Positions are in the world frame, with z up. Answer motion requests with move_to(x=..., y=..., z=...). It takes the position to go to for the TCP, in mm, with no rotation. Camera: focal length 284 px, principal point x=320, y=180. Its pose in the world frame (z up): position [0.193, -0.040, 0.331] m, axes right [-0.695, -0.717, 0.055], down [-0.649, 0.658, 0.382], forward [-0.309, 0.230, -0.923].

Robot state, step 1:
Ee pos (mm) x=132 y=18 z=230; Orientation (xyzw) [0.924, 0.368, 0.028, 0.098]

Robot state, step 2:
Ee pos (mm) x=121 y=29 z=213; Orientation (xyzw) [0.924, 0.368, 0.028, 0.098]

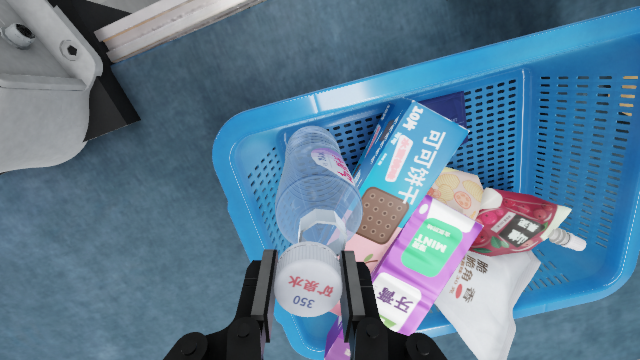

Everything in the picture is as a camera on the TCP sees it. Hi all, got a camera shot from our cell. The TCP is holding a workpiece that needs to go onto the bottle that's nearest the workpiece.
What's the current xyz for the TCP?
x=121 y=29 z=213
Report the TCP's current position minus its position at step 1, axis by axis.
x=-11 y=11 z=-17
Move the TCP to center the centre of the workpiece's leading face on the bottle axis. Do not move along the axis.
move_to(x=123, y=16, z=213)
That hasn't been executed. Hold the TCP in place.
move_to(x=121, y=29, z=213)
